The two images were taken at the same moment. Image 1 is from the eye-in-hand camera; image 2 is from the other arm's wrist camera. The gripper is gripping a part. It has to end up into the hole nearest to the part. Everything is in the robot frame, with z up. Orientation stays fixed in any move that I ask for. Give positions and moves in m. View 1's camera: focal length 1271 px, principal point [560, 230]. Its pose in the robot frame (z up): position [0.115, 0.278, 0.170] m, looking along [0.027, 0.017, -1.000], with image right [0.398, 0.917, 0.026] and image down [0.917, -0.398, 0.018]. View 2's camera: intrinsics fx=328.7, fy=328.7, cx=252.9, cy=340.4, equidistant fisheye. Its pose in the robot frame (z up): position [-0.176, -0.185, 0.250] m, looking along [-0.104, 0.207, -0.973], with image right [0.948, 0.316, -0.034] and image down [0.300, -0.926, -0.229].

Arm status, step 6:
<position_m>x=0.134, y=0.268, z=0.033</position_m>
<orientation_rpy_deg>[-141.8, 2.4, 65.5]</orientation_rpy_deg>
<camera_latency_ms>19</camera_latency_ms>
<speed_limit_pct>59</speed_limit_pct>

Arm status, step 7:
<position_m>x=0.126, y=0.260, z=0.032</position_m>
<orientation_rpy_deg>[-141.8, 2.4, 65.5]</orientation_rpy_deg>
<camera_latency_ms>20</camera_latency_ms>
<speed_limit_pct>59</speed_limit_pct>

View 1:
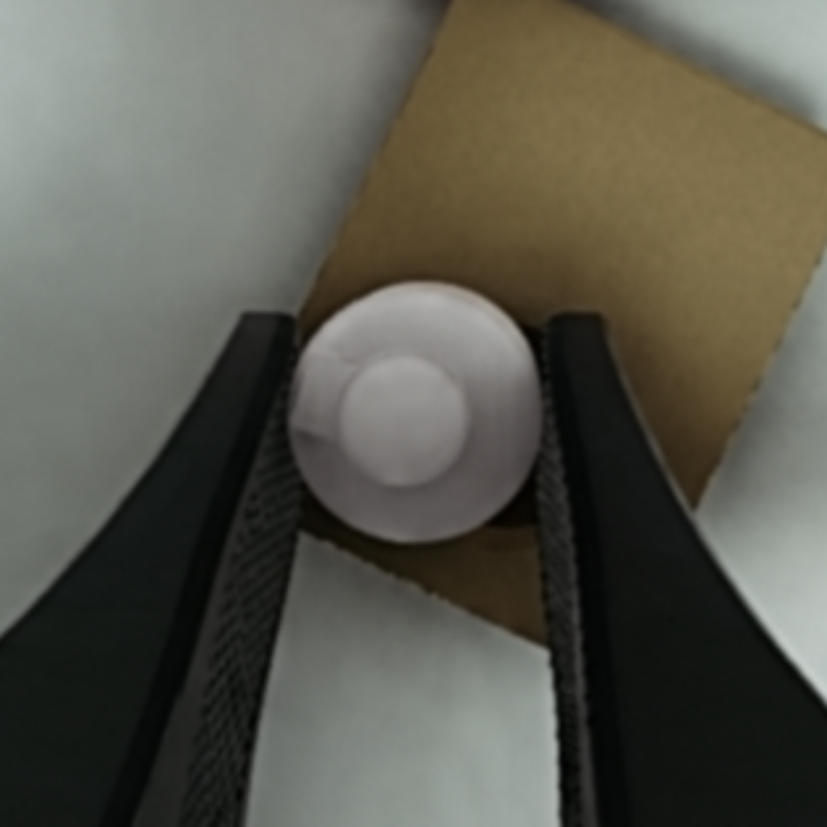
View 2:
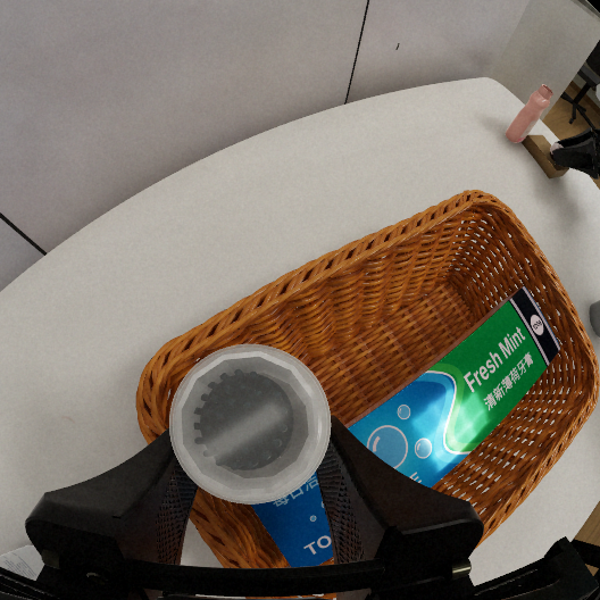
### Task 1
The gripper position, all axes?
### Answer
x=0.126, y=0.260, z=0.032
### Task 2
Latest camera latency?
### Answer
20 ms
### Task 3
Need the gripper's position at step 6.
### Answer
x=0.134, y=0.268, z=0.033
